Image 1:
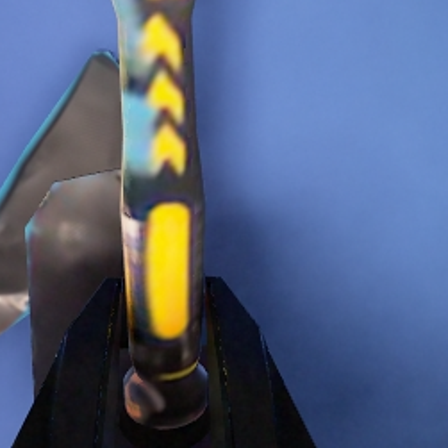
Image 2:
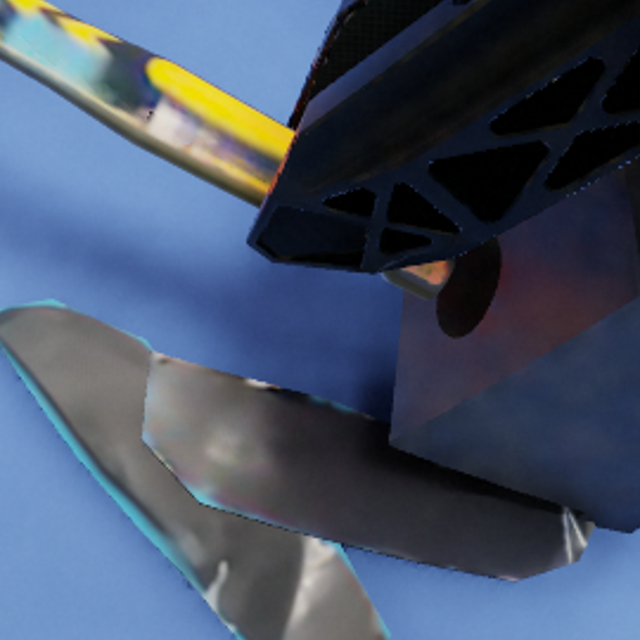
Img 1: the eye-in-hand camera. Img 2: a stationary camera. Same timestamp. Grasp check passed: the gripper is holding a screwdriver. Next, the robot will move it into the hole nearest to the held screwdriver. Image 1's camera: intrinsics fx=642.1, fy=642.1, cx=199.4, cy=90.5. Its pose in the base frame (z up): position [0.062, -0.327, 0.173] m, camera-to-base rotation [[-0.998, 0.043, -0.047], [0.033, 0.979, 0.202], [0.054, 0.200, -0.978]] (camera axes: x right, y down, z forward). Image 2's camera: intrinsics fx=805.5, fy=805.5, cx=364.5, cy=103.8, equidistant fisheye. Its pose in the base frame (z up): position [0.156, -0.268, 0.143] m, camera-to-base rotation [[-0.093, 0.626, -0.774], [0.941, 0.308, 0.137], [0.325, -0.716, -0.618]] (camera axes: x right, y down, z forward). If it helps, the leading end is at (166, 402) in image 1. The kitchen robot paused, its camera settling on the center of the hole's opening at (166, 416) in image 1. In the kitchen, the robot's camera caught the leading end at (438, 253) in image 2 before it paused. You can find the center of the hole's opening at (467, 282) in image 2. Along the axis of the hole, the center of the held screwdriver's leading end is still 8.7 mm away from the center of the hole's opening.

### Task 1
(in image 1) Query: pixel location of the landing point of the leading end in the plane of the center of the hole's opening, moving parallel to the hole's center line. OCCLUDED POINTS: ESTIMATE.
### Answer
(168, 427)
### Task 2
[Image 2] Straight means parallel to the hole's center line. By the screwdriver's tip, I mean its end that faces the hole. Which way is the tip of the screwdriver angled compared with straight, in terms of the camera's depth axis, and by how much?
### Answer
Toward the camera, 2°
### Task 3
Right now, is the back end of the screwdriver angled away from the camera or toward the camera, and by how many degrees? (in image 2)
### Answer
Away from the camera, 2 degrees
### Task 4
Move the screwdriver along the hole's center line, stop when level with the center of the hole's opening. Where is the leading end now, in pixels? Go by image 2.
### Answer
(478, 274)
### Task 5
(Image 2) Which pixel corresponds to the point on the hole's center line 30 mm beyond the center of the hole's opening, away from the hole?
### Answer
(325, 208)
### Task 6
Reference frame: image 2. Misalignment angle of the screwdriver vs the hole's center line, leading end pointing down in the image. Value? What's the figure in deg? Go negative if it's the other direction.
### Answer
-1
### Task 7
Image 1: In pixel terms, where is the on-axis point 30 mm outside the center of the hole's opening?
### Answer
(161, 324)
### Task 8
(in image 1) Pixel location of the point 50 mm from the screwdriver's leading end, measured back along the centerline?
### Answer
(161, 219)
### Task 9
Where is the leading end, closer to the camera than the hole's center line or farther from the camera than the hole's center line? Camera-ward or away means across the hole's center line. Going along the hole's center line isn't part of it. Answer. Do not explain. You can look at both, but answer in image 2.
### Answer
closer
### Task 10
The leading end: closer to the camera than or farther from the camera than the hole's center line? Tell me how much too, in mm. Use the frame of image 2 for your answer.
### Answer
closer, 2 mm
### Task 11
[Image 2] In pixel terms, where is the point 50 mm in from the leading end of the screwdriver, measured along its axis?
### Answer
(175, 115)
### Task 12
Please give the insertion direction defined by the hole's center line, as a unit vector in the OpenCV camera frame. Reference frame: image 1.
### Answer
[0.02, 0.89, 0.45]
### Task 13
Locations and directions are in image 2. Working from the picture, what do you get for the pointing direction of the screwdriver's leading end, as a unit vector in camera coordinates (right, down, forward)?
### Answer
[0.84, 0.48, 0.26]
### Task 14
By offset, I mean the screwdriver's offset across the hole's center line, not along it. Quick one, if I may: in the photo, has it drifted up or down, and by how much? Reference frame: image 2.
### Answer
Up, 2 mm
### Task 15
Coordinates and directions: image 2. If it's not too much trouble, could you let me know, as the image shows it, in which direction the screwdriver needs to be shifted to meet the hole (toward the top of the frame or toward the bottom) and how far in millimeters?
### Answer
Toward the bottom of the frame, 2 mm
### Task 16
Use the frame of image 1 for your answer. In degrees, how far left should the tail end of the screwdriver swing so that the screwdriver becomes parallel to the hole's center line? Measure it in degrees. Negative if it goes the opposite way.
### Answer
1
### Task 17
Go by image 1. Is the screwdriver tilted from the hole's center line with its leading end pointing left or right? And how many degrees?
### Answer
left, 1 deg
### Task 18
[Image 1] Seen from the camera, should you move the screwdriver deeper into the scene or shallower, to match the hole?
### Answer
Deeper
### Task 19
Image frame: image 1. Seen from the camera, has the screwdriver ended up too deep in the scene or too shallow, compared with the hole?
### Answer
Too shallow
